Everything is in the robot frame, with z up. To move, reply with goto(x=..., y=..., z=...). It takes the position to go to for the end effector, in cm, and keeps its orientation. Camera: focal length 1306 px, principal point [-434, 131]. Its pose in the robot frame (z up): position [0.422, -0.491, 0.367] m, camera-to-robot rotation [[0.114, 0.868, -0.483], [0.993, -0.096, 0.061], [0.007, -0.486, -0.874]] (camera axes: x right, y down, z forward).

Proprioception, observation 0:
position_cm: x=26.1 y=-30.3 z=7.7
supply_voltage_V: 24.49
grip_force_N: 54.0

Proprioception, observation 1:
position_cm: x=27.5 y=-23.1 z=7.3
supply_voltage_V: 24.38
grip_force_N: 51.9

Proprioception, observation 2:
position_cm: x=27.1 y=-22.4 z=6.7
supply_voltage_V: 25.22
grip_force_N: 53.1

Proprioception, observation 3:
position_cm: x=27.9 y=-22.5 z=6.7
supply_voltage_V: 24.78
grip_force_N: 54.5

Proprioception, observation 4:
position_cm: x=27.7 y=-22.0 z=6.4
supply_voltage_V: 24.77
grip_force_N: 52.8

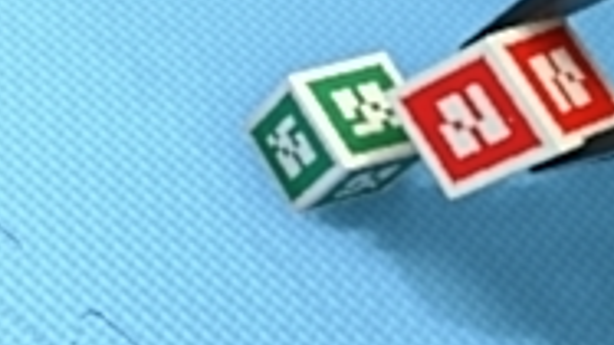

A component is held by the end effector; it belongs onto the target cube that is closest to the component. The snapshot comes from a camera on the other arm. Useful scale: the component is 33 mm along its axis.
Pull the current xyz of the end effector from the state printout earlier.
x=27.7 y=-22.0 z=6.4
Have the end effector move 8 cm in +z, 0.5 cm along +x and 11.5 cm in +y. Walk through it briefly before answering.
Now at x=27.7 y=-22.0 z=6.4
Move by x=0.5 y=11.5 z=8.0
x: 27.7 + 0.5 = 28.2
y: -22.0 + 11.5 = -10.5
z: 6.4 + 8.0 = 14.4
Final answer: goto(x=28.2, y=-10.5, z=14.4)
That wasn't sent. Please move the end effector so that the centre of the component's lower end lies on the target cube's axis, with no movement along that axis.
goto(x=25.7, y=-22.5, z=6.4)
